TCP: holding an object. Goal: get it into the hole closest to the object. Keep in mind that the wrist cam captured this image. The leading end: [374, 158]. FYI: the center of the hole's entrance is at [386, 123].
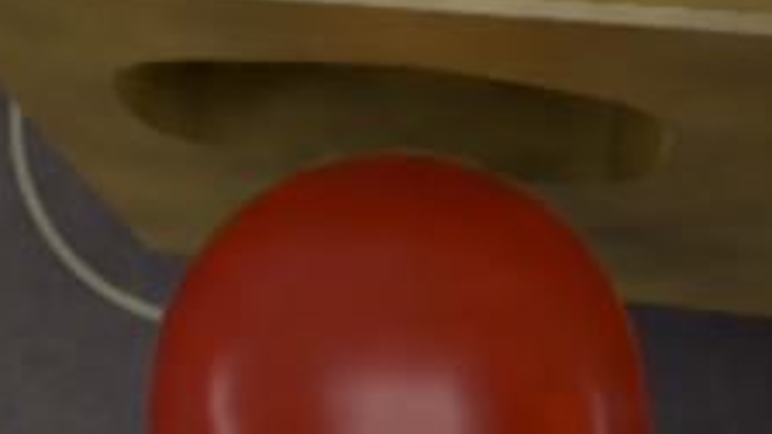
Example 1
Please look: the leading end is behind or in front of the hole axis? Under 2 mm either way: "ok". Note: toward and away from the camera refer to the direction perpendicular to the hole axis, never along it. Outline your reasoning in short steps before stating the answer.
Leading end at [374, 158], hole at [386, 123]
Gap along the axis ≈ 1.4 mm
Pushed straight in, it lands at [378, 125]
Its miss has a component of 3.3 px away from the viewer
Scale that way ≈ 7.44 px/mm
Offset = 3.3 / 7.44 = 0.4 mm
Final answer: ok
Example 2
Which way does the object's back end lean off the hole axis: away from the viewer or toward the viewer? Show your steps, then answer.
If it were straight, the object would be seen about 73° from end-on
It's seen about 75° from end-on
Its back end leans 75 - 73 = 2° away from the viewer, so its leading end points toward the viewer
Final answer: Away
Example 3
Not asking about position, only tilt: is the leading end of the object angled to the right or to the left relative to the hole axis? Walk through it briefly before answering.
Leading end at [374, 158]
10 mm back along its center line: [394, 405]
If it were straight, that would be at [343, 402]
The difference has a component of 51.7 px to the right
At about 25.67 px/mm, that's 51.7 / 25.67 = 2.0 mm
Its back end leans asin(2.0 / 10) = 12° that way, so its leading end points to the left
Final answer: Left
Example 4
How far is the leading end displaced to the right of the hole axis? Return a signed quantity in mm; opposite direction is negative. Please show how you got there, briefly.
Leading end at [374, 158], hole at [386, 123]
Gap along the axis ≈ 1.4 mm
Pushed straight in, it lands at [378, 125]
Its miss has a component of 7.6 px to the left
Scale that way ≈ 24.16 px/mm
Offset = 7.6 / 24.16 = 0.3 mm
Final answer: -0.3
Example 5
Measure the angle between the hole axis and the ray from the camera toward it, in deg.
72
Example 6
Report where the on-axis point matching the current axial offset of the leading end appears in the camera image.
[382, 156]
